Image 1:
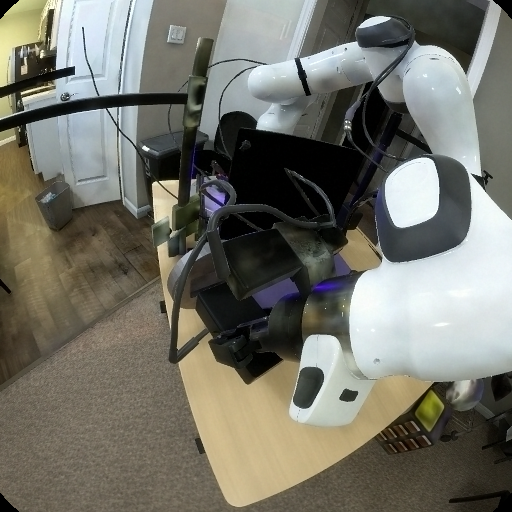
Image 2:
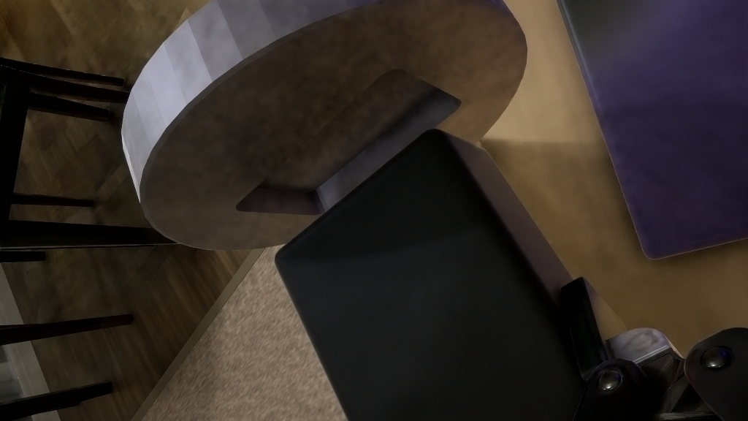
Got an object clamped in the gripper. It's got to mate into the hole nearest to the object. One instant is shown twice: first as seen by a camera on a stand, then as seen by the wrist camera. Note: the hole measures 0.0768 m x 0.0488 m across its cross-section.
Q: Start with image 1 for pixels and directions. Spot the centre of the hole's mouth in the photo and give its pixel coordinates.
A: [212, 281]
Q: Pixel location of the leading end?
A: [215, 292]
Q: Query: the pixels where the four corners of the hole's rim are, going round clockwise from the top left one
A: [190, 279], [235, 264], [230, 283], [190, 298]
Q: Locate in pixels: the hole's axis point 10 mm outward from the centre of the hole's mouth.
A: [215, 286]
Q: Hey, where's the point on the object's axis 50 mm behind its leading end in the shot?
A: [233, 317]
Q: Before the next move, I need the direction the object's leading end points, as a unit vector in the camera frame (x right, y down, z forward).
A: [-0.59, -0.68, 0.45]
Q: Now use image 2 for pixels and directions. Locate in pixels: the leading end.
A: [377, 198]
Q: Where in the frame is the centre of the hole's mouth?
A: [349, 156]
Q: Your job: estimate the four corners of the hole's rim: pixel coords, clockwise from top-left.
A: [229, 210], [393, 64], [466, 102], [321, 215]
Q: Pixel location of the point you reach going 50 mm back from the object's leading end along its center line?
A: [449, 325]
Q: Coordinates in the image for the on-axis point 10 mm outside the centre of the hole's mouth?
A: [361, 179]
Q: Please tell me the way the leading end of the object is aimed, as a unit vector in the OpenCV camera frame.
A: [-0.46, -0.83, 0.31]
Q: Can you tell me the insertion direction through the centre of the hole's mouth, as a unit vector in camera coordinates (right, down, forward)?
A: [-0.41, -0.85, 0.33]
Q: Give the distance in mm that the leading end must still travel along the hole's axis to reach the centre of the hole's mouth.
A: 16 mm
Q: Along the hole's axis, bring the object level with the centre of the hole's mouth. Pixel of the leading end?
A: [359, 161]
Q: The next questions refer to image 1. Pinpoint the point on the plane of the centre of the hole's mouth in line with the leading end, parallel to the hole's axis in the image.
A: [210, 285]
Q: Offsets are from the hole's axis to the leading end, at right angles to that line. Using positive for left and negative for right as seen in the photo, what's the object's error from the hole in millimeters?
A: +5 mm
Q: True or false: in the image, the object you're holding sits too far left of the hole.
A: True
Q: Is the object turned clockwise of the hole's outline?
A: Yes.
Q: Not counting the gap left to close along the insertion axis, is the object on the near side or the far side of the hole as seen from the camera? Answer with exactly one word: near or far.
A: far
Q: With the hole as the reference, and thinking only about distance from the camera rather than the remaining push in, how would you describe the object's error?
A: Further from the camera than the target
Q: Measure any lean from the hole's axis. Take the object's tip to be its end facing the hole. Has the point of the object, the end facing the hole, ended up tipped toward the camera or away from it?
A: Toward the camera
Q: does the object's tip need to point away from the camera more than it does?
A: yes
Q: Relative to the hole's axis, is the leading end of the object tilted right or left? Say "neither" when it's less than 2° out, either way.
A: neither
